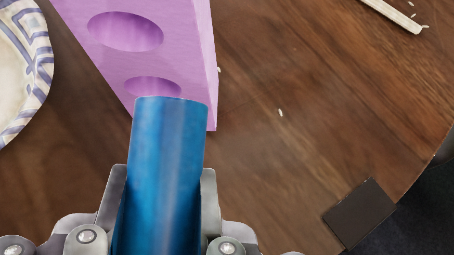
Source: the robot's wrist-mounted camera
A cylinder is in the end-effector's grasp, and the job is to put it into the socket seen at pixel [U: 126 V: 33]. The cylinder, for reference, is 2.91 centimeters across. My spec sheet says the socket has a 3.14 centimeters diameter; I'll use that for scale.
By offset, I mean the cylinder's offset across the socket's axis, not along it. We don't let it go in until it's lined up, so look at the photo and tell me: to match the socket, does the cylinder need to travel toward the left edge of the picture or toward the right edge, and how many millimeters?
Toward the left edge, 21.6 mm
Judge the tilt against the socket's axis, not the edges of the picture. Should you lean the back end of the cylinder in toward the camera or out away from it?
toward
